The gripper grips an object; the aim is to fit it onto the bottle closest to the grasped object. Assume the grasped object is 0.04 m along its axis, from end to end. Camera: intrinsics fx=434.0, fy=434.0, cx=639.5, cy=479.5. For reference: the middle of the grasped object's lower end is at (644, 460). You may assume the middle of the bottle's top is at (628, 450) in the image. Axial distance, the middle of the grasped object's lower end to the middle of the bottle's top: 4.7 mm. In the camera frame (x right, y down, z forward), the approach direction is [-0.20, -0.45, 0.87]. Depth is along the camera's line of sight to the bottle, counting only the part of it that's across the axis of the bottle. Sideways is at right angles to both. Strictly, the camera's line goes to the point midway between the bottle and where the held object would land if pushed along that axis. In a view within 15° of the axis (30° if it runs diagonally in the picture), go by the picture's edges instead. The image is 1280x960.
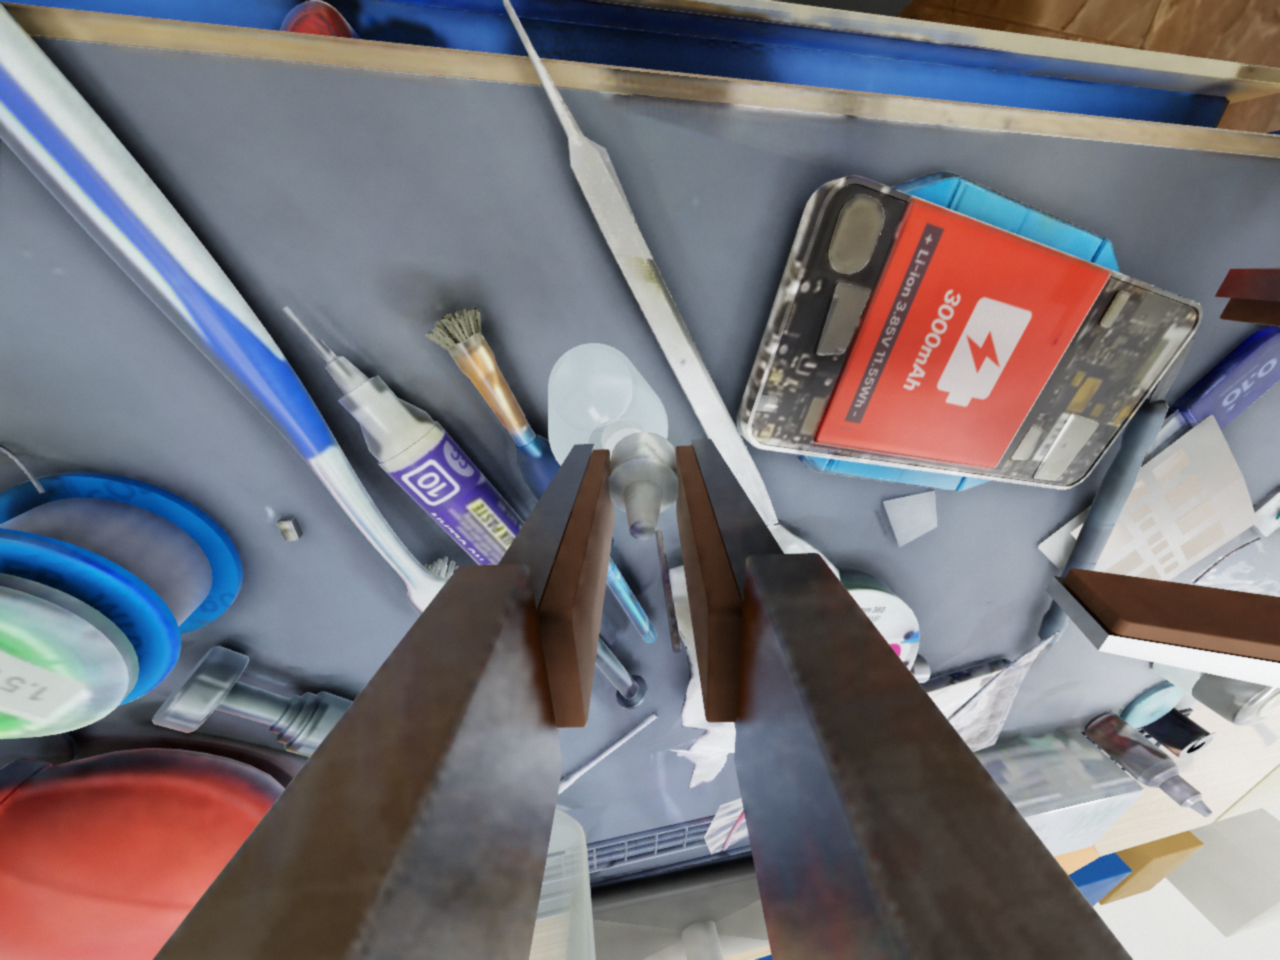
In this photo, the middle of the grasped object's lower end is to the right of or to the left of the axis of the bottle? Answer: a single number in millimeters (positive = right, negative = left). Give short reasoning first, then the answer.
Leading end at (644, 460), bottle at (628, 450)
Gap along the axis ≈ 4.7 mm
Pushed straight on, it lands at (639, 451)
Its miss has a component of 9.4 px right
Scale that way ≈ 4.94 px/mm
Offset = 9.4 / 4.94 = 1.9 mm
=> 1.9

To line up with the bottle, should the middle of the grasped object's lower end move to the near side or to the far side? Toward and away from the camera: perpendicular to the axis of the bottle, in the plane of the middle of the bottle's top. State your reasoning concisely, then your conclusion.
Leading end at (644, 460), bottle at (628, 450)
Gap along the axis ≈ 4.7 mm
Pushed straight on, it lands at (639, 451)
Its miss has a component of 5.6 px to the far side
Scale that way ≈ 4.47 px/mm
Offset = 5.6 / 4.47 = 1.3 mm
=> Near side

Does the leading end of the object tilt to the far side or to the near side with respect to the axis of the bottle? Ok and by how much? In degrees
Near side, 4 degrees

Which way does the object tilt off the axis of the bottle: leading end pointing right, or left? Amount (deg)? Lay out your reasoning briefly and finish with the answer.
Leading end at (644, 460)
30 mm back along its center line: (641, 580)
If it were straight, that would be at (690, 552)
The difference has a component of 57.3 px left
At about 7.36 px/mm, that's 57.3 / 7.36 = 7.8 mm
Its back end leans asin(7.8 / 30) = 15° that way, so its leading end points right
=> Right, 15 degrees
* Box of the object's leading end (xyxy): [610, 431, 677, 487]
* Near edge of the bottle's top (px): (618, 430)
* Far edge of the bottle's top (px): (637, 469)
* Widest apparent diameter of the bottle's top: 48 px
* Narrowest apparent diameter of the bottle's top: 43 px
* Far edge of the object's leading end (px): (656, 485)
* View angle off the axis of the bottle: 25 degrees
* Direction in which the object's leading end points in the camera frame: [0.02, -0.59, 0.81]
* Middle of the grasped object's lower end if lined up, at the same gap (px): (632, 459)
